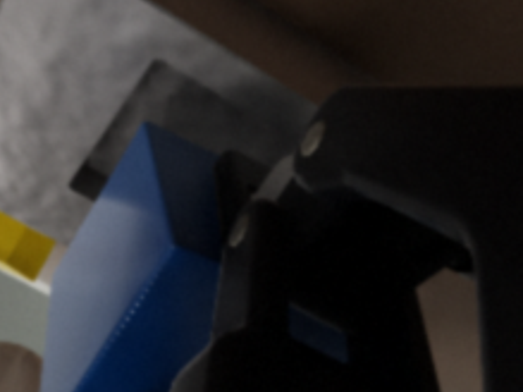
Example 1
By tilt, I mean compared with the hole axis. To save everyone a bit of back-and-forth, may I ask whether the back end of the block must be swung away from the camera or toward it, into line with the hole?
Away
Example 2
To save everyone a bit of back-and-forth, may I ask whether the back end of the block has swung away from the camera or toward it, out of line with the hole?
Toward
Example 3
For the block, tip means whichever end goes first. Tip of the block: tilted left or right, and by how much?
Left by 16°
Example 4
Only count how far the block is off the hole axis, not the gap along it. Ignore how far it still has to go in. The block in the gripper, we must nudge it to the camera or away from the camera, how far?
To the camera, 8.4 mm.
